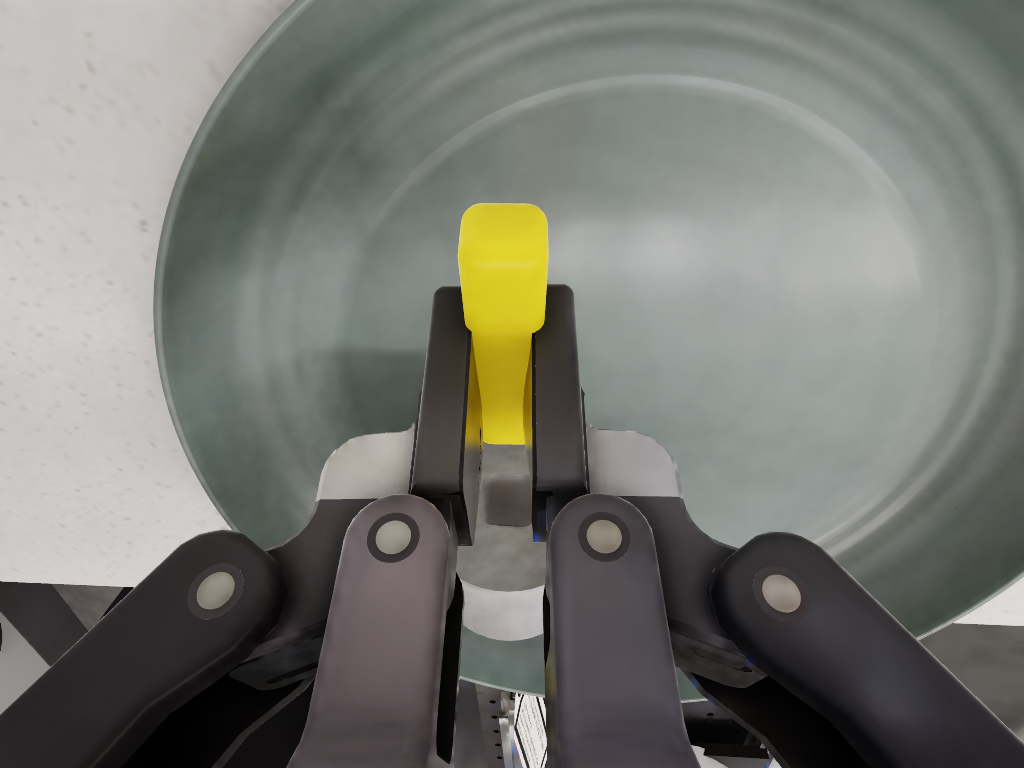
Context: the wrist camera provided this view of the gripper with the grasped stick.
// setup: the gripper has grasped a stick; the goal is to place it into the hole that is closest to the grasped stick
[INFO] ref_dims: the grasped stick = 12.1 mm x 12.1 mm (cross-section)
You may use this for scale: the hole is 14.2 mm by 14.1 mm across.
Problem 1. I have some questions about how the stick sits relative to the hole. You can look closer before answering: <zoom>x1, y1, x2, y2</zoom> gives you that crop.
<zoom>310, 220, 660, 570</zoom>
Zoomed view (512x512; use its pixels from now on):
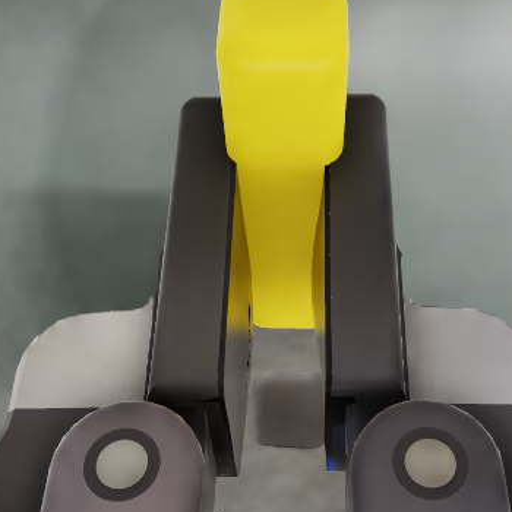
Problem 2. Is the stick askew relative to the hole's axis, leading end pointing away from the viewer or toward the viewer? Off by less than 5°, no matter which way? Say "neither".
neither
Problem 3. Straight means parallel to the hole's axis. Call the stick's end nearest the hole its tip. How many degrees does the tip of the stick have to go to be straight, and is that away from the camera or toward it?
4°, toward the camera
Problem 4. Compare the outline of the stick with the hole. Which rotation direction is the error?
Counterclockwise
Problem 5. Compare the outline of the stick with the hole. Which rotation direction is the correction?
Clockwise
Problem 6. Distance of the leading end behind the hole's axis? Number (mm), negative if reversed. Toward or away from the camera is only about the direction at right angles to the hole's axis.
2.5
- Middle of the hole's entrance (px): [290, 408]
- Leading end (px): [289, 297]
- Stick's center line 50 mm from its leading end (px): [283, 29]
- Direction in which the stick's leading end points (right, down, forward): [0.00, 0.56, 0.83]
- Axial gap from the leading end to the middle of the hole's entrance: 30.0 mm
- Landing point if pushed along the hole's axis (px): [290, 394]
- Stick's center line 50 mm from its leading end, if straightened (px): [284, 5]
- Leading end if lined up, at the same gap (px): [289, 312]
